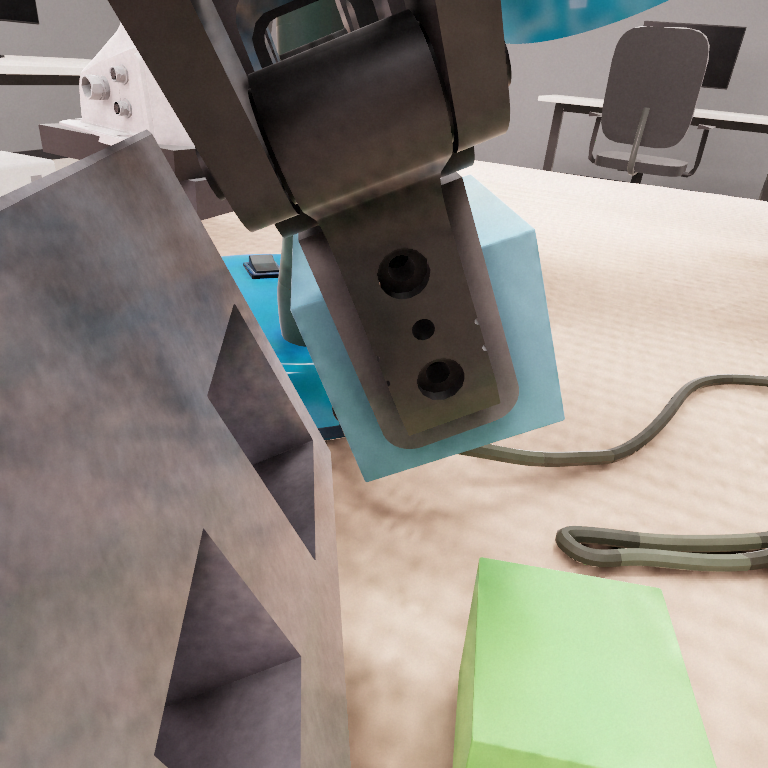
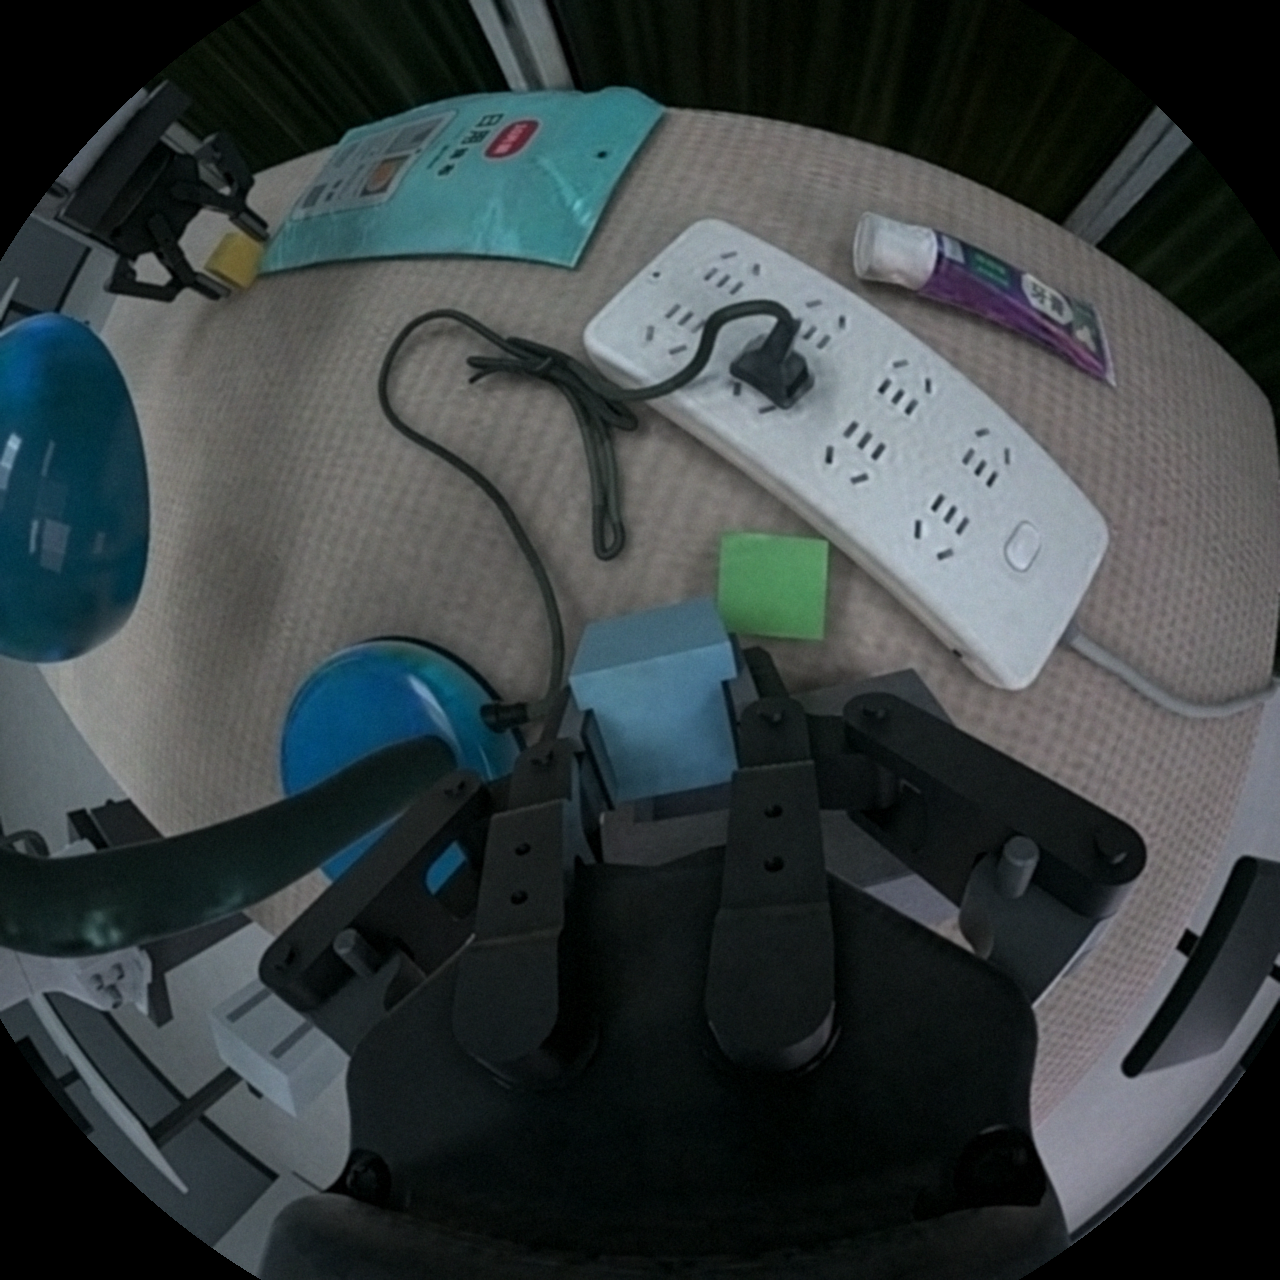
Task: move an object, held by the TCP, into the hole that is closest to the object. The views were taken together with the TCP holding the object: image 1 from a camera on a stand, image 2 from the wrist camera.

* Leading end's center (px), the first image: (326, 352)
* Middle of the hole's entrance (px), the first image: (272, 423)
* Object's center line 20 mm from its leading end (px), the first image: (433, 316)
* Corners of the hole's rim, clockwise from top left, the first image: (234, 302), (313, 440), (315, 562), (206, 396)
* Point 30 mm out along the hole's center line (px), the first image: (423, 361)
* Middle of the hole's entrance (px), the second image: (696, 770)
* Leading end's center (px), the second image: (679, 751)
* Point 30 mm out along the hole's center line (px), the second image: (675, 687)
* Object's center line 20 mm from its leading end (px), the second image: (664, 687)
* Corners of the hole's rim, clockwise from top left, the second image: (638, 743), (750, 722), (768, 801), (632, 824)
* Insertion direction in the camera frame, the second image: [0.25, 0.87, 0.43]
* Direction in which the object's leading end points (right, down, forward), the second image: [0.23, 0.90, 0.36]
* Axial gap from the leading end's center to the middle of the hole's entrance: 14.7 mm
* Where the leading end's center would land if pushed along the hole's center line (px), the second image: (690, 789)
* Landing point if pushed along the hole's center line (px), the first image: (252, 383)

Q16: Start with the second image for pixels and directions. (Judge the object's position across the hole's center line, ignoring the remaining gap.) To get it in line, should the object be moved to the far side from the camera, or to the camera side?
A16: To the far side from the camera, 7.6 mm.

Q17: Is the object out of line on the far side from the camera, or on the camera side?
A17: On the camera side, 7.6 mm.

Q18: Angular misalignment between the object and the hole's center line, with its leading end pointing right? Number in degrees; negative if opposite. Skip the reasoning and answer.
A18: -1

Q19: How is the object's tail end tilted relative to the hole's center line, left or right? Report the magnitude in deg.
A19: 1° right

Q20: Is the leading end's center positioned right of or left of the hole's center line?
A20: Left

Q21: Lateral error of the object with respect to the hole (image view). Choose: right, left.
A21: Left

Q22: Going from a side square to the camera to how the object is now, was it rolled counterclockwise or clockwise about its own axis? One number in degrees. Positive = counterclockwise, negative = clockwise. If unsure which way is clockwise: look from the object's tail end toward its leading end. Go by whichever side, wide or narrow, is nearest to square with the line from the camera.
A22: -5

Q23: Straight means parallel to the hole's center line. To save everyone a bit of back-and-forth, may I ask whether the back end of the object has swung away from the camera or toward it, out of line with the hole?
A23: Away

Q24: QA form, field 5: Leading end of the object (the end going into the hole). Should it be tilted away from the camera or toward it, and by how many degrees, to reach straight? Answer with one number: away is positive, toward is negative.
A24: 4°

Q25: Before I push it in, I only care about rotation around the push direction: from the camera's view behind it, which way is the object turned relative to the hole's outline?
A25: Counterclockwise

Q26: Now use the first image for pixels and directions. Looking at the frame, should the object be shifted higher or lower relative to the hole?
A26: Lower

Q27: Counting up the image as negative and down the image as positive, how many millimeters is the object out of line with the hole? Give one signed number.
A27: -8.1 mm

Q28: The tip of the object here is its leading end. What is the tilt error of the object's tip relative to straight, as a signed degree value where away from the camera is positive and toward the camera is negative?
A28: -2°

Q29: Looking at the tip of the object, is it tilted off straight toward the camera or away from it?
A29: Toward
